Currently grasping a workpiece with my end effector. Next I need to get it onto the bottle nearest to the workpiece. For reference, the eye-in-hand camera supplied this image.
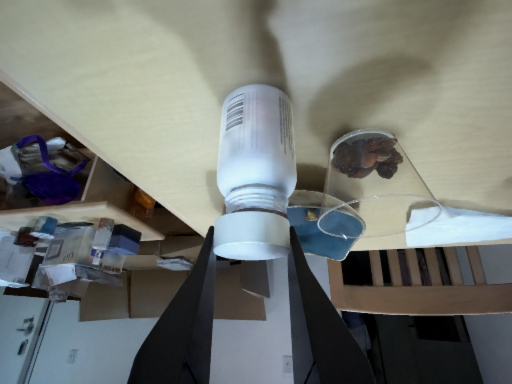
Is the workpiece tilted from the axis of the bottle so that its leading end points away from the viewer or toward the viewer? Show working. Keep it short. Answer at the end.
Leading end at [251, 224]
10 mm back along its center line: [251, 240]
If it were straight, that would be at [251, 240]
The difference has a component of 0.2 px away from the viewer
At about 0.51 px/mm, that's 0.2 / 0.51 = 0.4 mm
Its tail end leans asin(0.4 / 10) = 2° that way, so its leading end points toward the viewer
=> Toward

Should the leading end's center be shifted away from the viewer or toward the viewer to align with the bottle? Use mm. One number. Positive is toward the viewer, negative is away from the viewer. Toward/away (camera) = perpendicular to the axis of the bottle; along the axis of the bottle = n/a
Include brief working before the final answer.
Leading end at [251, 224], bottle at [256, 221]
Gap along the axis ≈ 1.4 mm
Pushed straight on, it lands at [252, 222]
Its miss has a component of 1.0 px away from the viewer
Scale that way ≈ 0.6 px/mm
Offset = 1.0 / 0.6 = 1.7 mm
=> 1.7

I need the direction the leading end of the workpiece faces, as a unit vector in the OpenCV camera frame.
[0.00, -0.91, 0.42]

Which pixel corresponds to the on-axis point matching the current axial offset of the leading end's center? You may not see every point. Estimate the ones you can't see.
[256, 223]
